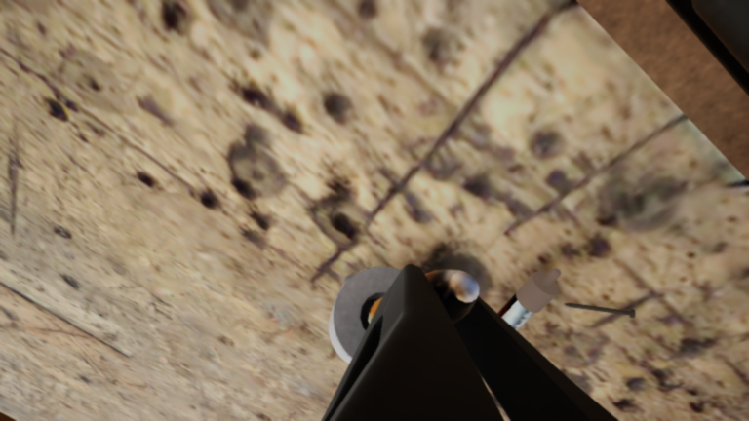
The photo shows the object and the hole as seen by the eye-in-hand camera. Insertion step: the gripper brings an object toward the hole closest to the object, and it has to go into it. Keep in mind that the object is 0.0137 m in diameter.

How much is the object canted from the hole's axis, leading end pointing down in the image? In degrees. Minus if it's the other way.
1.1
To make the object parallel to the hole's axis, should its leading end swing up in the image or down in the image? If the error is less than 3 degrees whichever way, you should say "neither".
neither
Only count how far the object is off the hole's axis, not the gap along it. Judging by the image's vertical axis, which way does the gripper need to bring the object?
Up
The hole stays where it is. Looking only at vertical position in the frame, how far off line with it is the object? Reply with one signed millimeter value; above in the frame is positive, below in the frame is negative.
-1.6 mm
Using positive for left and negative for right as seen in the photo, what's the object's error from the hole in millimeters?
-0.6 mm
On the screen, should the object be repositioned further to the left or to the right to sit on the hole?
It should be repositioned further to the left.
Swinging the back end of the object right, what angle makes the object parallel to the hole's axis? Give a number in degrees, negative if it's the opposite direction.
-8.7
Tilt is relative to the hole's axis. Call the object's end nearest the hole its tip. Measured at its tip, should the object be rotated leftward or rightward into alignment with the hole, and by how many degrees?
Rightward, 8.7°
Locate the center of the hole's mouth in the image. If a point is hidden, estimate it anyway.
[383, 315]
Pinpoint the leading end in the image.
[388, 319]
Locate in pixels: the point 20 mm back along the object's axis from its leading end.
[413, 309]
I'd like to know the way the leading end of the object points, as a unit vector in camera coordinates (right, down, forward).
[-0.30, 0.37, 0.88]
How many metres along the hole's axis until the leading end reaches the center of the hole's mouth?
Hard to tell from nearly end-on: roughly 0.0000 to 0.0110 m. A look from the side would help.
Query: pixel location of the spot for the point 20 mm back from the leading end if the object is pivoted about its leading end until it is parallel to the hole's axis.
[402, 310]
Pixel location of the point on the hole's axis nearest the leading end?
[386, 313]
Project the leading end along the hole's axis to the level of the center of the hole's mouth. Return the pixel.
[385, 321]
